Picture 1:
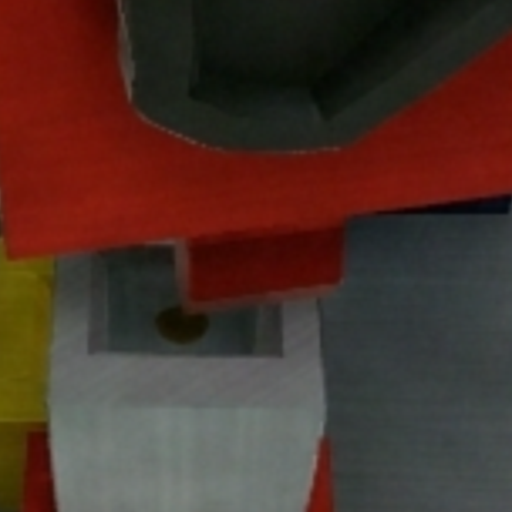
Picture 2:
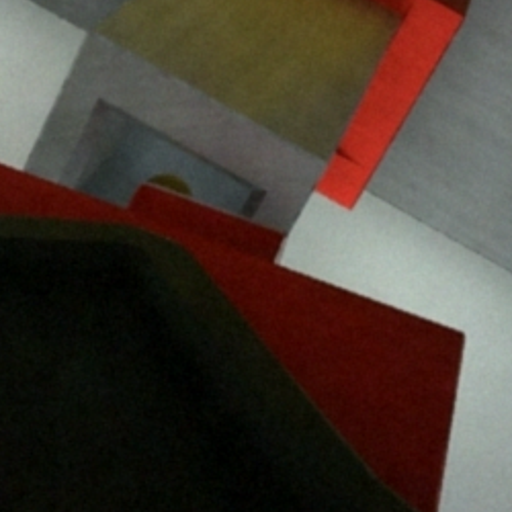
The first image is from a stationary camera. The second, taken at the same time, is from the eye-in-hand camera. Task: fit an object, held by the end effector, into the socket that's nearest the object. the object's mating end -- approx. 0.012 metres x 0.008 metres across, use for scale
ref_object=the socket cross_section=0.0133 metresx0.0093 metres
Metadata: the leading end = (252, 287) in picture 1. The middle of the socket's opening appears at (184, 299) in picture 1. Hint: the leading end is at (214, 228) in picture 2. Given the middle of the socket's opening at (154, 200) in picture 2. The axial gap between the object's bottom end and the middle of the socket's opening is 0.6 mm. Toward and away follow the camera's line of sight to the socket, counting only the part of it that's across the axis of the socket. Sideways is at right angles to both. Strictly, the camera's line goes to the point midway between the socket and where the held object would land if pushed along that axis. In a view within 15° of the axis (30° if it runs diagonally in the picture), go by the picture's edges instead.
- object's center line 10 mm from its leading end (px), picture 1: (261, 207)
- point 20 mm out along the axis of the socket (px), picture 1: (191, 130)
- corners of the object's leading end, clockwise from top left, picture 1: (173, 272), (317, 252), (333, 303), (185, 323)
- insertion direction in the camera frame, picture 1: [0.11, 0.55, 0.83]
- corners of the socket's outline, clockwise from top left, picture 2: (102, 105), (258, 194), (203, 291), (53, 206)
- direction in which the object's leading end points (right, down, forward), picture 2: [0.17, -0.30, 0.94]
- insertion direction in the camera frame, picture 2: [0.18, -0.30, 0.94]
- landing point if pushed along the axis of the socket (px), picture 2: (216, 225)
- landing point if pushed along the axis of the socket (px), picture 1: (251, 291)

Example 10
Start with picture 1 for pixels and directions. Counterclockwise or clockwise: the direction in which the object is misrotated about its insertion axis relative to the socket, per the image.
counterclockwise

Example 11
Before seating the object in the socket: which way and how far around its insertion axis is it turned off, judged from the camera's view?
counterclockwise 11°

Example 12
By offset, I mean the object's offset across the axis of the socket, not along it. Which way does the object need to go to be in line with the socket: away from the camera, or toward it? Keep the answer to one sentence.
It needs to go toward the camera.

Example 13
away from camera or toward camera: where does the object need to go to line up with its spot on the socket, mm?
toward camera, 1.2 mm

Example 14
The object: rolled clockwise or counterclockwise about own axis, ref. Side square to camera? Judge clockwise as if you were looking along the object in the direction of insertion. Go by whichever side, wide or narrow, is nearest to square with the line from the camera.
counterclockwise
